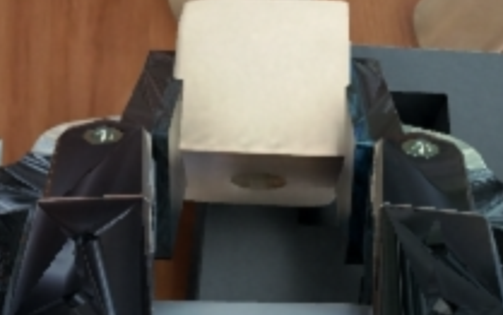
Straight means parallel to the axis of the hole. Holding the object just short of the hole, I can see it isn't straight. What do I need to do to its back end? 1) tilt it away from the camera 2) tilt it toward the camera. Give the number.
1
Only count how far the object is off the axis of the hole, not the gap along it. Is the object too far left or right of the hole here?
left
